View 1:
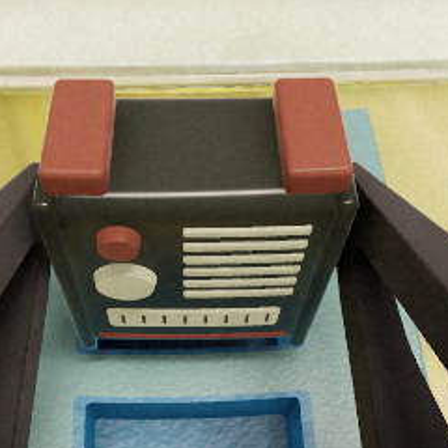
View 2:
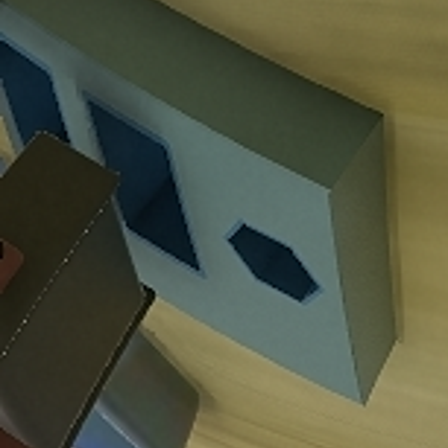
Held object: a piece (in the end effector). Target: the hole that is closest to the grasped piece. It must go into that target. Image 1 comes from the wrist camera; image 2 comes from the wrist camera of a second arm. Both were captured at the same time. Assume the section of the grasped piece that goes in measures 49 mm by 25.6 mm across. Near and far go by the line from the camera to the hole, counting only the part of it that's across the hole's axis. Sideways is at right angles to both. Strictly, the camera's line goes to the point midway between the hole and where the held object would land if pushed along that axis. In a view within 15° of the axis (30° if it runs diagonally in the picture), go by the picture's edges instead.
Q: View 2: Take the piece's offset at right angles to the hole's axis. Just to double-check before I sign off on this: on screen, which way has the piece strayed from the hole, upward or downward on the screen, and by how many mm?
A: Upward, 4.4 mm

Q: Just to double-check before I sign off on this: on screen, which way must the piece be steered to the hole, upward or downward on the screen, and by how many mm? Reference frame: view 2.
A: Downward, 4.4 mm

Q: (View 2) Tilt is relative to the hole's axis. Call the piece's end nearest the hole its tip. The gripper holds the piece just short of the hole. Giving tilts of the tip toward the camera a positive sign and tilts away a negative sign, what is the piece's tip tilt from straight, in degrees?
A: -3°

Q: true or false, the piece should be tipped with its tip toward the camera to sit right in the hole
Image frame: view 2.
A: true

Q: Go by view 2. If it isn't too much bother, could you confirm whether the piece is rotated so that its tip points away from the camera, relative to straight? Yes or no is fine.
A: Yes

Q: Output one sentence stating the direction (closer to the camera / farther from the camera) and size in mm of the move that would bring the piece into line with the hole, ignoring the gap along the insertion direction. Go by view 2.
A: Move it 3.1 mm closer to the camera.

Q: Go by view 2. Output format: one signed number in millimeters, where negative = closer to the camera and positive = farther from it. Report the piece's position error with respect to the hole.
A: 3.1

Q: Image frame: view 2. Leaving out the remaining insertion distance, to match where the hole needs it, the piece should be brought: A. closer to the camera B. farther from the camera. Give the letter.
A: A

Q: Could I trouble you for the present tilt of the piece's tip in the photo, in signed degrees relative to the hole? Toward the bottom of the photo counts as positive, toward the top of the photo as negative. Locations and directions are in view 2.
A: -3°

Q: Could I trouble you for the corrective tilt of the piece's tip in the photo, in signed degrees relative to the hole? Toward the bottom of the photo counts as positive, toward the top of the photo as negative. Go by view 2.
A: +3°

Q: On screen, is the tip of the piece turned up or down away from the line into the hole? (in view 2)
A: up
